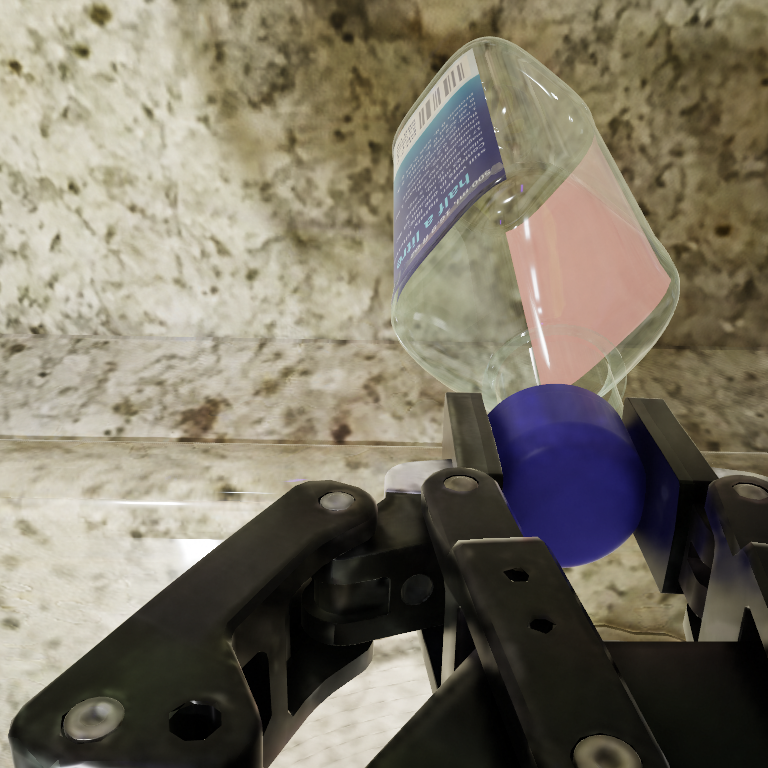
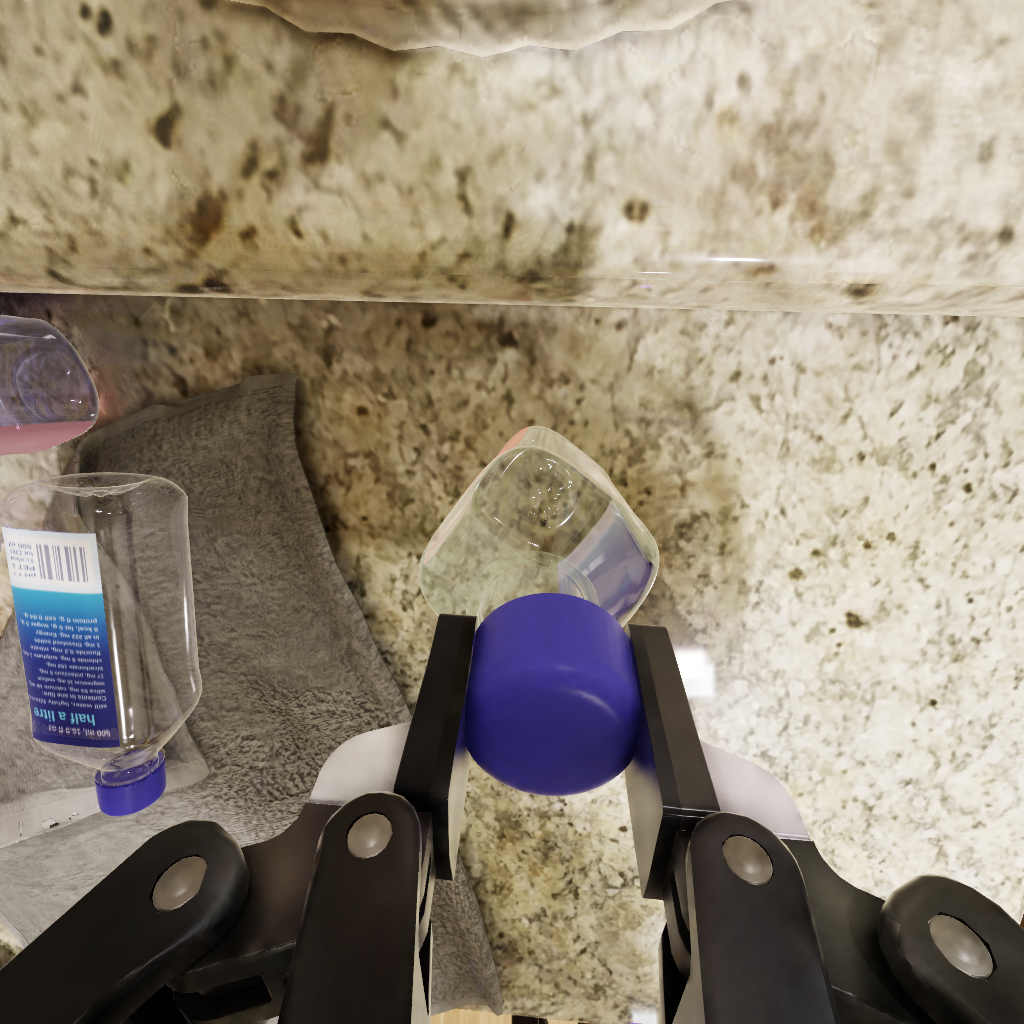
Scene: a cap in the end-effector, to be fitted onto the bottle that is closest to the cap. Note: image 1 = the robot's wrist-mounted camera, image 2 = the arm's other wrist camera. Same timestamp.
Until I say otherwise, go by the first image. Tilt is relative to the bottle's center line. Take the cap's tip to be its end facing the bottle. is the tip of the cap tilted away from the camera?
yes

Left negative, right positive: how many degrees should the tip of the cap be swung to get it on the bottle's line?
3°

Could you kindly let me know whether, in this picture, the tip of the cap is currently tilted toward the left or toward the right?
The tip is tilted toward the left.

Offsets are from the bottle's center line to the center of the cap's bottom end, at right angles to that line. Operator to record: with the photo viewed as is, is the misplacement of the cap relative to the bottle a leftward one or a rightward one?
Leftward

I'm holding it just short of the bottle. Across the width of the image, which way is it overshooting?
To the left.

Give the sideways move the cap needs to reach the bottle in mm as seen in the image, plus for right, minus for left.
+4.1 mm
